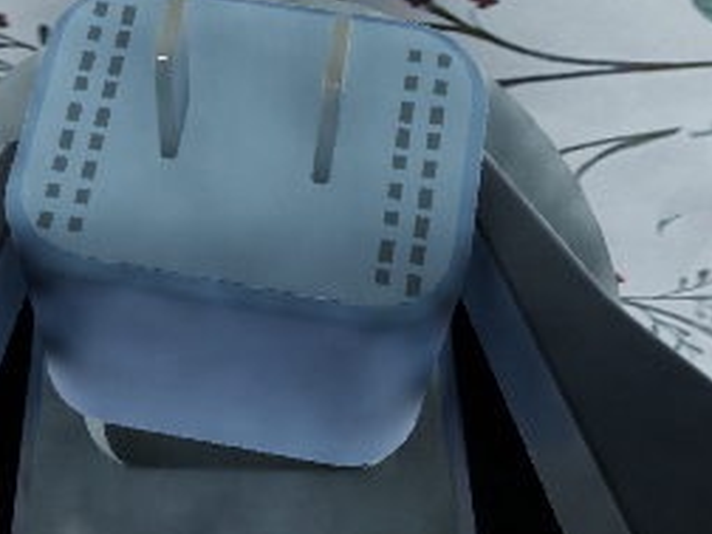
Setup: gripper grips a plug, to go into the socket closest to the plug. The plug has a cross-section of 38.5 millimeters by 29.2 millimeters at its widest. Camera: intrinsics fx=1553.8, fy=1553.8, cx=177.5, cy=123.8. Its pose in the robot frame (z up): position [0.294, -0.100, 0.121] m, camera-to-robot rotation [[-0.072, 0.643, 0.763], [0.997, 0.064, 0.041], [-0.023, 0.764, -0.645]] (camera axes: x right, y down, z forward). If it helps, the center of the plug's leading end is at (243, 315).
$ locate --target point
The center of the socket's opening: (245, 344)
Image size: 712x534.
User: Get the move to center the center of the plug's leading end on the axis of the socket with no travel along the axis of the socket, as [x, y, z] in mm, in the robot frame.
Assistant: [-0.1, 0.3, -0.2]
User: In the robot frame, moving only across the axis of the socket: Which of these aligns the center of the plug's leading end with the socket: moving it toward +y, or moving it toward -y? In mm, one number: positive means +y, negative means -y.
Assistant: 0
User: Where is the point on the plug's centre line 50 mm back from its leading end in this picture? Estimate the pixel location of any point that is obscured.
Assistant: (252, 70)
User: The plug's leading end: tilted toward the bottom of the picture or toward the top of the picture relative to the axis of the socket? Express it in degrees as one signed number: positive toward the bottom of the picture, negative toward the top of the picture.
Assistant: 14.5
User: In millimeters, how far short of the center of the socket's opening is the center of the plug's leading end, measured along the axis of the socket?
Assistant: Can't tell exactly from nearly end-on: roughly 10 to 30 mm. A side view would help.
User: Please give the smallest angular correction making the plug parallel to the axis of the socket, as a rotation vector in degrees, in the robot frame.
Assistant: [-1, 14, 0]
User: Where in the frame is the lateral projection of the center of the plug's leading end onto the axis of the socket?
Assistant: (246, 313)
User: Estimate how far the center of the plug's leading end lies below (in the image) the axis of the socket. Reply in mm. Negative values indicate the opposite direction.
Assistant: 0
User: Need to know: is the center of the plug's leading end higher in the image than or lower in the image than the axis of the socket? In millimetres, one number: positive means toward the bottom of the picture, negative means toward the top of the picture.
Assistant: 0
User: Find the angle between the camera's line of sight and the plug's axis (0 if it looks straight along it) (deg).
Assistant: 22.1°
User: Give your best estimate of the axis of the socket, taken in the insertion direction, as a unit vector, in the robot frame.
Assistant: [0.90, 0.09, -0.43]
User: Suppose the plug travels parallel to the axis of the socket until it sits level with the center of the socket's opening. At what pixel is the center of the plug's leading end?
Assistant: (242, 345)
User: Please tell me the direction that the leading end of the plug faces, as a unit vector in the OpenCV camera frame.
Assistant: [0.02, 0.49, 0.87]
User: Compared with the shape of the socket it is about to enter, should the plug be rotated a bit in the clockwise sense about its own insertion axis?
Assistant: No
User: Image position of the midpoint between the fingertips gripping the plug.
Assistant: (239, 186)
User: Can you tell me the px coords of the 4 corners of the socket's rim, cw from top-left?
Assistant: (88, 221), (404, 224), (409, 472), (81, 467)
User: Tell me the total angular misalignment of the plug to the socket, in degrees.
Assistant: 14.5°
